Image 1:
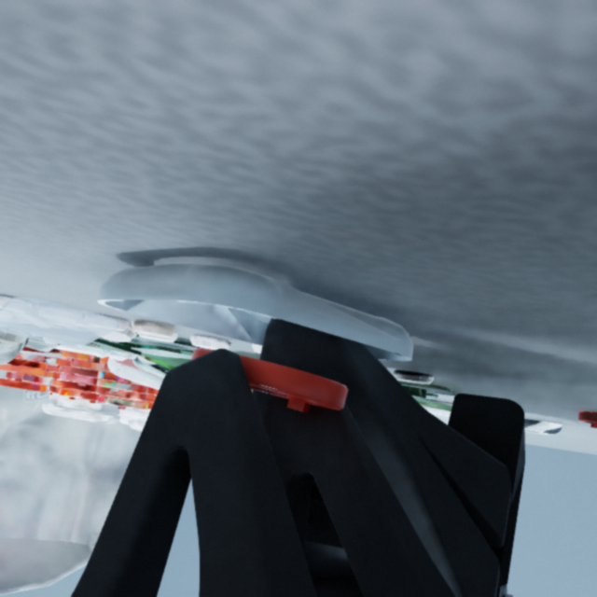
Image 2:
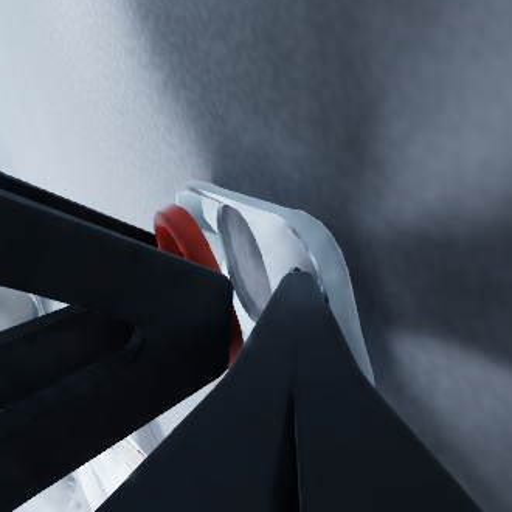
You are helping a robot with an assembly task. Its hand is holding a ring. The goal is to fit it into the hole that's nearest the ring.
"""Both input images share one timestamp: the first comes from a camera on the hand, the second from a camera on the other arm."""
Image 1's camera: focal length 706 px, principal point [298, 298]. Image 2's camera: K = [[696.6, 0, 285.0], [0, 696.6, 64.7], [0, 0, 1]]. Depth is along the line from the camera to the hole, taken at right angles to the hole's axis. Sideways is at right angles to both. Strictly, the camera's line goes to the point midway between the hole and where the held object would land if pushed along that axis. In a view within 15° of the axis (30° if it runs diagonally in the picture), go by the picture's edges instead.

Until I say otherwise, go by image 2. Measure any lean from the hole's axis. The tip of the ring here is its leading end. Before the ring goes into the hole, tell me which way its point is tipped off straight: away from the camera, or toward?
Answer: Toward

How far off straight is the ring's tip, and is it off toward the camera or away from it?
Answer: 5°, toward the camera

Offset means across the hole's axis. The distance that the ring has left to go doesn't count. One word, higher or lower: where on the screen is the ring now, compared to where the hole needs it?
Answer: higher

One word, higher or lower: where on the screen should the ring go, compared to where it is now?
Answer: lower

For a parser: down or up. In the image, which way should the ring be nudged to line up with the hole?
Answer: down

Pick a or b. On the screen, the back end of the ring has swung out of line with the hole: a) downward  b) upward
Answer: a

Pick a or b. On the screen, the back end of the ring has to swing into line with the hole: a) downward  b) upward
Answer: b
